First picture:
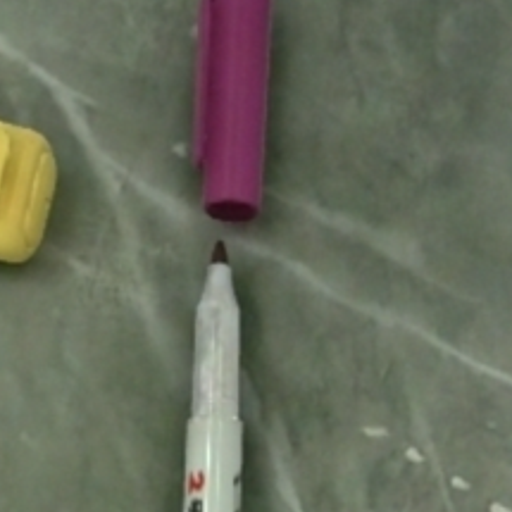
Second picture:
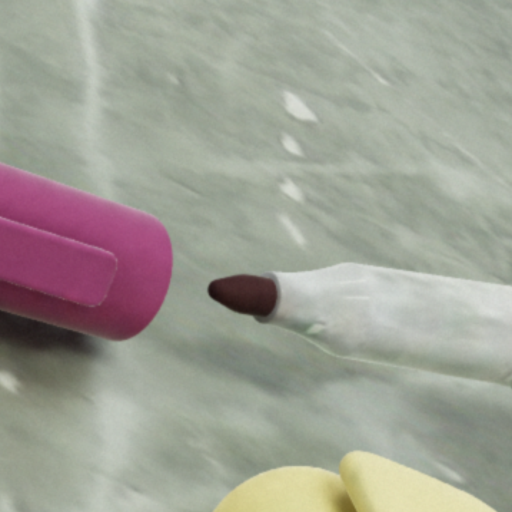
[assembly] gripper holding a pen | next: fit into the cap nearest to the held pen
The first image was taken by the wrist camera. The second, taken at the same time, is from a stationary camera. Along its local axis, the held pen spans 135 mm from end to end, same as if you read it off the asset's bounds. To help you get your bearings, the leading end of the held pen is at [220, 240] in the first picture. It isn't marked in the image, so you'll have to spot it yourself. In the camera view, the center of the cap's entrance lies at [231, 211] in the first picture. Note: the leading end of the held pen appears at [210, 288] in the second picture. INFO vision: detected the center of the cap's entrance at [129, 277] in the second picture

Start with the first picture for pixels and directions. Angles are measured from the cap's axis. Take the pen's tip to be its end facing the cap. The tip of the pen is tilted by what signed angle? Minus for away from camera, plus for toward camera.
-6.9°

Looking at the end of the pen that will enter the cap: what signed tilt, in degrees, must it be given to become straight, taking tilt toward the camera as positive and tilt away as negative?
6.9°

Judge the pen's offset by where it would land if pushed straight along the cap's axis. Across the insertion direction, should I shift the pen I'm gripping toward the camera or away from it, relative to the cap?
I should shift it away from the camera.

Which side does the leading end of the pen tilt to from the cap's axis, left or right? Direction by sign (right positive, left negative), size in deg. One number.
-0.8
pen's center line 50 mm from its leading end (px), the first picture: [212, 502]
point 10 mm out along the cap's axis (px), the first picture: [229, 264]
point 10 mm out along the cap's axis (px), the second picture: [220, 305]
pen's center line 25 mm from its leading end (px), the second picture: [445, 325]
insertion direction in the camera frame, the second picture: [-0.78, -0.23, -0.58]
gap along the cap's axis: 6 mm
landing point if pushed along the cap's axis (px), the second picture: [152, 270]
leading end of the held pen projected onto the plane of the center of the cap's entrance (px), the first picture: [221, 206]

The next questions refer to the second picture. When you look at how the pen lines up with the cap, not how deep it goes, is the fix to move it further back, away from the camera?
Yes

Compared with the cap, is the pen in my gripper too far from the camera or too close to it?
It's too close to the camera.
